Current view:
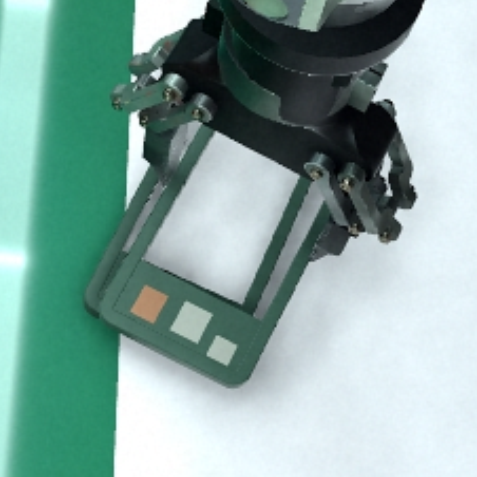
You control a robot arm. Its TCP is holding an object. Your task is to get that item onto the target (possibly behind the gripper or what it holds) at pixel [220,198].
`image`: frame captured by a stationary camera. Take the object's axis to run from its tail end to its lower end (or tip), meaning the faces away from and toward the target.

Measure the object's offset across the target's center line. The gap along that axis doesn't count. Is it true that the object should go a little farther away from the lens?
Yes
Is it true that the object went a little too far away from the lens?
No
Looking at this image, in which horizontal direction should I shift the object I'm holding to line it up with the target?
To the left.
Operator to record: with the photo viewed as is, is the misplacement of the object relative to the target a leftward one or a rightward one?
Rightward
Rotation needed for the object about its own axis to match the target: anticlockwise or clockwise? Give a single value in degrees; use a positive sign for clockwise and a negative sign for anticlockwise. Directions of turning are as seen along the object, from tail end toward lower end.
-4
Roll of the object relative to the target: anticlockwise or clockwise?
Clockwise
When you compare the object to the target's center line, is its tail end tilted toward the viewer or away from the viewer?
Toward
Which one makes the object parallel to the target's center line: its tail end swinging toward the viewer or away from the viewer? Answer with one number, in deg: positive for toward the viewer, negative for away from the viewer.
-7
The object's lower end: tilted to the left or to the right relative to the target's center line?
Right
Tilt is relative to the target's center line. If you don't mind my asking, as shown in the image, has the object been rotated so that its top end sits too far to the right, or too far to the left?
Its top end sits 2° too far to the left.
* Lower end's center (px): [244, 212]
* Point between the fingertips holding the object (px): [239, 223]
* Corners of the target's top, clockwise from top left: [211, 45], [345, 107], [230, 371], [77, 302]
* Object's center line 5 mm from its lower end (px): [246, 208]
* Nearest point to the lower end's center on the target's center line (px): [224, 186]
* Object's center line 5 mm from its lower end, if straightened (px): [246, 207]
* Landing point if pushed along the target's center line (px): [240, 224]
